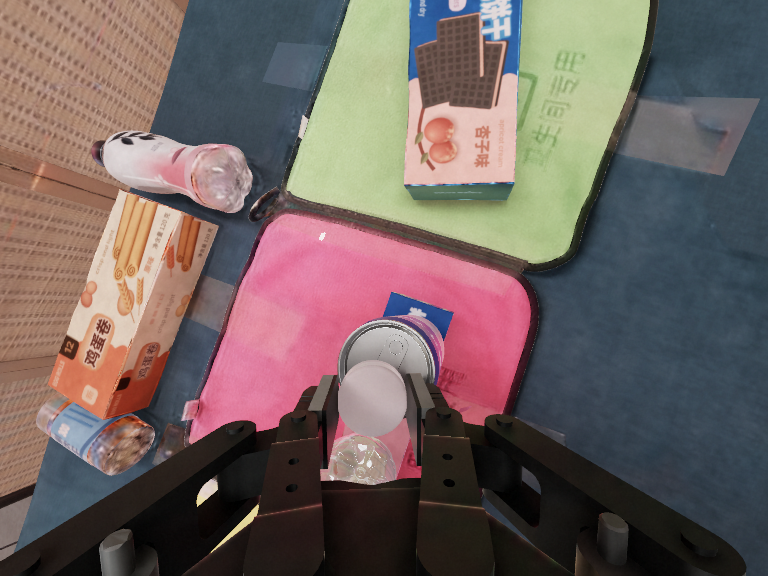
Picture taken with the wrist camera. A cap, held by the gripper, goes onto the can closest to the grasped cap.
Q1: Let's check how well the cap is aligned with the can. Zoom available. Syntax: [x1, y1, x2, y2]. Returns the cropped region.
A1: [260, 280, 480, 500]
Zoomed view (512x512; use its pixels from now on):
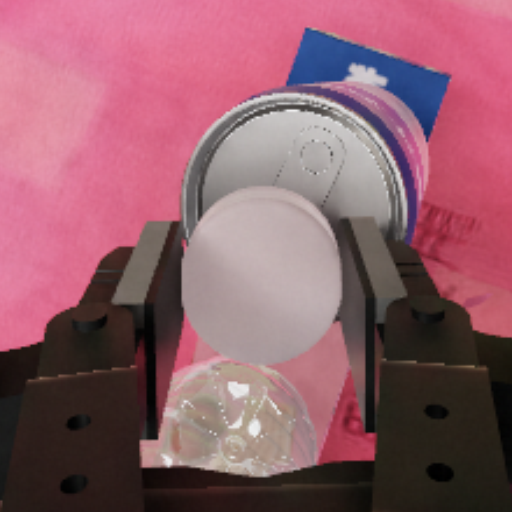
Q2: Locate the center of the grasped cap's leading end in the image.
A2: (263, 262)
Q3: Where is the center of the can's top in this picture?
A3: (291, 207)
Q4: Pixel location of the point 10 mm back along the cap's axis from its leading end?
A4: (261, 275)
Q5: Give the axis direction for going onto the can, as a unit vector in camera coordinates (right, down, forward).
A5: [0.22, 0.07, 0.97]
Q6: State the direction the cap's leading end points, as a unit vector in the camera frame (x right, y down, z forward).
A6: [-0.01, 0.05, 1.00]
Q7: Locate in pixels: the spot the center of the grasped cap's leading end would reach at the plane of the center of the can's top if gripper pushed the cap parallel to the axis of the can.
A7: (270, 255)
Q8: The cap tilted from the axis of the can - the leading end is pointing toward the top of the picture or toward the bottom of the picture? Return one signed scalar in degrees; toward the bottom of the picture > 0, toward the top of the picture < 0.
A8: -1
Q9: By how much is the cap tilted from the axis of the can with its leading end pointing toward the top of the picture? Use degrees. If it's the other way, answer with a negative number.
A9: +1
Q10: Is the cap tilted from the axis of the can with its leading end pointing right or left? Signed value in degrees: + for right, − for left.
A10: -13
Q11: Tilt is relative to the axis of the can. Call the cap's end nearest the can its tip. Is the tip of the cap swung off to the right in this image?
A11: No.
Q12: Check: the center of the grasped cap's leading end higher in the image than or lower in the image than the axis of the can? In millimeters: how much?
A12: 10.6 mm lower
